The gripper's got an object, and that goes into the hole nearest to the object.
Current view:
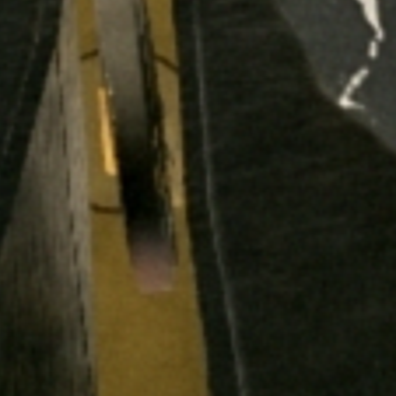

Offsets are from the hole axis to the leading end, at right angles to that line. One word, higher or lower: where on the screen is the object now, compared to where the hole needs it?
lower
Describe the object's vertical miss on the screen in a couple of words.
Too far down
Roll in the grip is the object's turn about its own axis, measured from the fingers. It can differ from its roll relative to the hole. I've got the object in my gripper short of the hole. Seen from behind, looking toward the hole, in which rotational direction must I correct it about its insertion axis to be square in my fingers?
Clockwise
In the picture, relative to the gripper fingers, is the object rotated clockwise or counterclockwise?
It's rotated counterclockwise.
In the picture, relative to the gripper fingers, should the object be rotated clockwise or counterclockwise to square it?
It should be rotated clockwise.
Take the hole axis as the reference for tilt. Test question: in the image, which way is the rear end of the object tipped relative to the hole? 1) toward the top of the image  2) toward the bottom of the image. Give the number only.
2
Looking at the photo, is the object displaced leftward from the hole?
No
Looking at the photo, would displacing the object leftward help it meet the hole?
Yes
